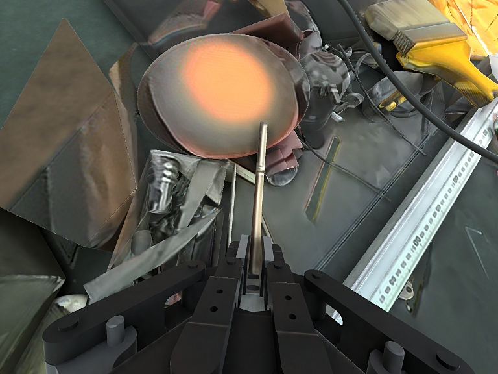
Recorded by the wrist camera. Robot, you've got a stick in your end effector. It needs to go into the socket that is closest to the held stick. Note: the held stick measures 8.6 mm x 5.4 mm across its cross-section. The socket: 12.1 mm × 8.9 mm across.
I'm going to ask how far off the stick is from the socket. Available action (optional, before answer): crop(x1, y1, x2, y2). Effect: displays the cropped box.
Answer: crop(200, 220, 300, 320)
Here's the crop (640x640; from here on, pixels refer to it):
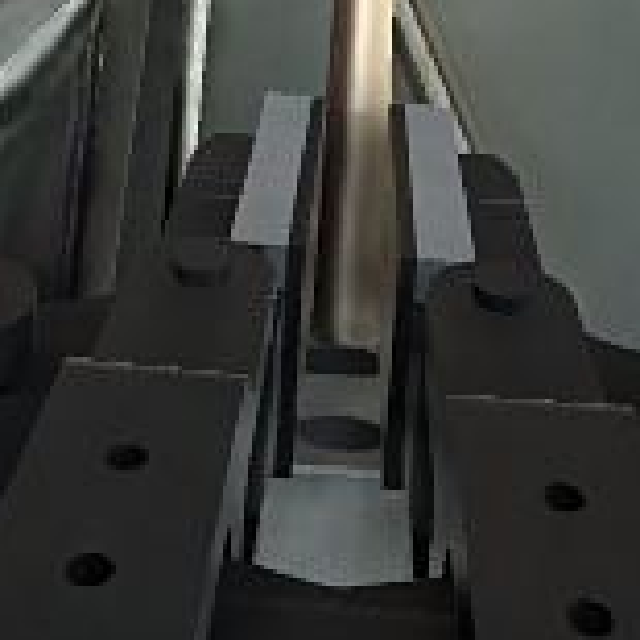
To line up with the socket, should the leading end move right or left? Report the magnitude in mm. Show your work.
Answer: Leading end at [345, 342], socket at [329, 361]
Gap along the axis ≈ 2.7 mm
Pushed straight in, it lands at [343, 367]
Its miss has a component of 14.9 px right
Scale that way ≈ 8.95 px/mm
Offset = 14.9 / 8.95 = 1.7 mm
=> Left, 1.7 mm
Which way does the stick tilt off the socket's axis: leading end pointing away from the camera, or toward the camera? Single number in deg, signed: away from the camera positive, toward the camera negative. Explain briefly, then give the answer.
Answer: If it were straight, the stick would be seen about 74° from end-on
It's seen about 78° from end-on
Its tail end leans 78 - 74 = 4° away from the camera, so its leading end points toward the camera
=> -4
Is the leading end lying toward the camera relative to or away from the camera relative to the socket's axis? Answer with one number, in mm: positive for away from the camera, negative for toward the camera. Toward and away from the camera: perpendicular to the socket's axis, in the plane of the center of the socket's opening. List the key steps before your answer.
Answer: Leading end at [345, 342], socket at [329, 361]
Gap along the axis ≈ 2.7 mm
Pushed straight in, it lands at [343, 367]
Its miss has a component of 5.2 px toward the camera
Scale that way ≈ 2.9 px/mm
Offset = 5.2 / 2.9 = 1.8 mm
=> -1.8
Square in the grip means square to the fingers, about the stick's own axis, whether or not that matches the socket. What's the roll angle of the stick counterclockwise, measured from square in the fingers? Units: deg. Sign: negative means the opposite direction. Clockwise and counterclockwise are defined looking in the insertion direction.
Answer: +7
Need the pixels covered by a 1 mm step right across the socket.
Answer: 8.9
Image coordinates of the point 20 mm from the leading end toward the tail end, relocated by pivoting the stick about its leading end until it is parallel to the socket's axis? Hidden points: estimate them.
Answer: [357, 158]
